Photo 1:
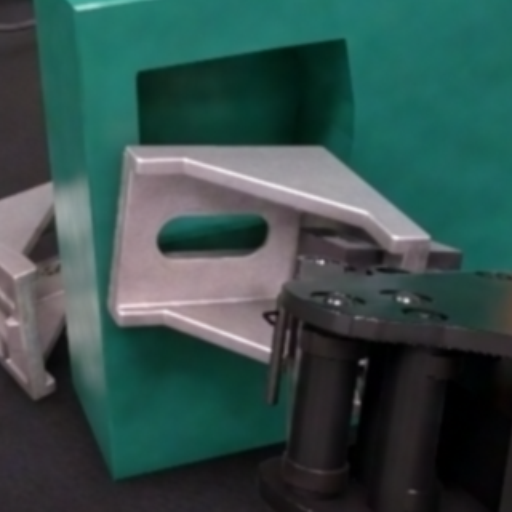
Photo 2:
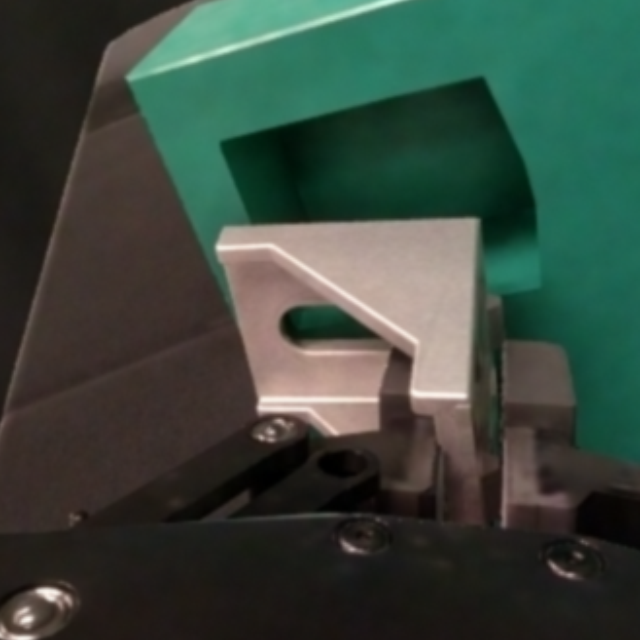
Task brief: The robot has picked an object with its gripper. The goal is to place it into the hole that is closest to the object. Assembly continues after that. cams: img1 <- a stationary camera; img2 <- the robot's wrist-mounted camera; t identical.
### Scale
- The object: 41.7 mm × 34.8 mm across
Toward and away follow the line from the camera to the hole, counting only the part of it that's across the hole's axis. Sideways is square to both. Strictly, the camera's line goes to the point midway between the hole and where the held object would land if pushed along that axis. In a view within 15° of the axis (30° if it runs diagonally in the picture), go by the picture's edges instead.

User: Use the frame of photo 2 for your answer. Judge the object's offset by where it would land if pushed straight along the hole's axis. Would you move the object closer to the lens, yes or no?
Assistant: Yes

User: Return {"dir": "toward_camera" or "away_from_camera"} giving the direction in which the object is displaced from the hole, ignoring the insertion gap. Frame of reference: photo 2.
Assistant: {"dir": "away_from_camera"}

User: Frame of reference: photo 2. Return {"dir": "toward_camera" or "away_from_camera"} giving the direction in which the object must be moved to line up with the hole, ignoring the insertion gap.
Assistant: {"dir": "toward_camera"}

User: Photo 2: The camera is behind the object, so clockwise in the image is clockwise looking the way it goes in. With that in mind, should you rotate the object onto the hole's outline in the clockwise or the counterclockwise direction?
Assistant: Rotate it in the counterclockwise direction.

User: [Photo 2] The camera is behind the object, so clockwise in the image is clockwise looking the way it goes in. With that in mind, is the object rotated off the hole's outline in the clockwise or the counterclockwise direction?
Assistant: It's rotated off in the clockwise direction.

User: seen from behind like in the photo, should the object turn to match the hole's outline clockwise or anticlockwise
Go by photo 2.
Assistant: anticlockwise

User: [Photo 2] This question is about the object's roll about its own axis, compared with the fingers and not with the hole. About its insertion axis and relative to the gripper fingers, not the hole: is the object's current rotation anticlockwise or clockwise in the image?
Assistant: anticlockwise

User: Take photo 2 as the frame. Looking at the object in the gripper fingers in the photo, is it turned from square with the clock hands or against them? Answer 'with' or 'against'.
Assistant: against

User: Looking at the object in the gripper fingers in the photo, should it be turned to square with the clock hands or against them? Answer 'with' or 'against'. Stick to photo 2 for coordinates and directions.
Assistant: with
